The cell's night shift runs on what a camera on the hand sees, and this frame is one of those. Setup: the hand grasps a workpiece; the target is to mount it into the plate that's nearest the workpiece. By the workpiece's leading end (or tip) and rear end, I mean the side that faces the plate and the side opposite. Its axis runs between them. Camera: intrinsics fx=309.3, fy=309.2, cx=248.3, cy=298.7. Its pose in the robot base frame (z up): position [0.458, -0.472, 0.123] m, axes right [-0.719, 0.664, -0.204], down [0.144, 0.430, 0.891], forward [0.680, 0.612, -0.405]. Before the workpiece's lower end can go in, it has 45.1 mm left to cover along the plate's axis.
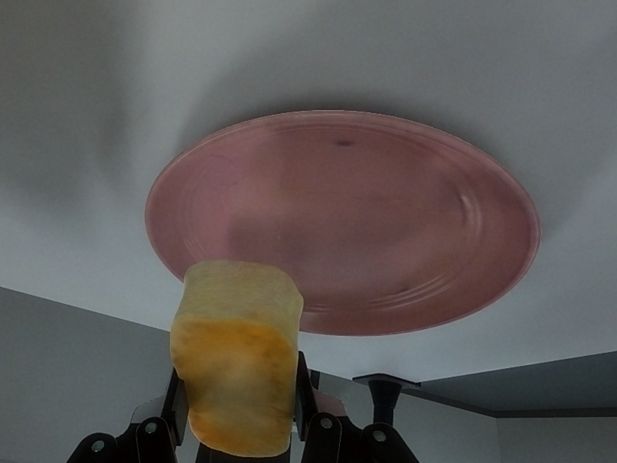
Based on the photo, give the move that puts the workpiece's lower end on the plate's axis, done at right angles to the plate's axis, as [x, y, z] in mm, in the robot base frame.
[-28.1, 15.1, 0.0]
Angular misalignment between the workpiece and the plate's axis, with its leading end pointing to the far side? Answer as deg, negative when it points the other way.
27
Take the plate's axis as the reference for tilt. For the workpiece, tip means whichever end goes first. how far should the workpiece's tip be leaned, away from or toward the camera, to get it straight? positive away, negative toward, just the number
-27°
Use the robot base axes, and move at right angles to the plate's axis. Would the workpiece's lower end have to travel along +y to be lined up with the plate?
Yes
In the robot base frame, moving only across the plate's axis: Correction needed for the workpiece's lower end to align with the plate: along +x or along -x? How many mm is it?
28.1 mm -x
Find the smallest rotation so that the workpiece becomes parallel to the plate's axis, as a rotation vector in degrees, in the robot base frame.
[-21, 18, 0]
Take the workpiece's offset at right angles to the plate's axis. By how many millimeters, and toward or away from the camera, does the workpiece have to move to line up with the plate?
7.4 mm toward the camera.
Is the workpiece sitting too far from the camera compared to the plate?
Yes
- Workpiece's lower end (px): [245, 341]
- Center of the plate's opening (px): [311, 275]
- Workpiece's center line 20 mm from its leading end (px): [237, 368]
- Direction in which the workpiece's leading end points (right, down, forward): [0.20, -0.60, 0.78]
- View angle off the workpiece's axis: 47°
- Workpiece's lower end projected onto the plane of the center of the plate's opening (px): [260, 273]
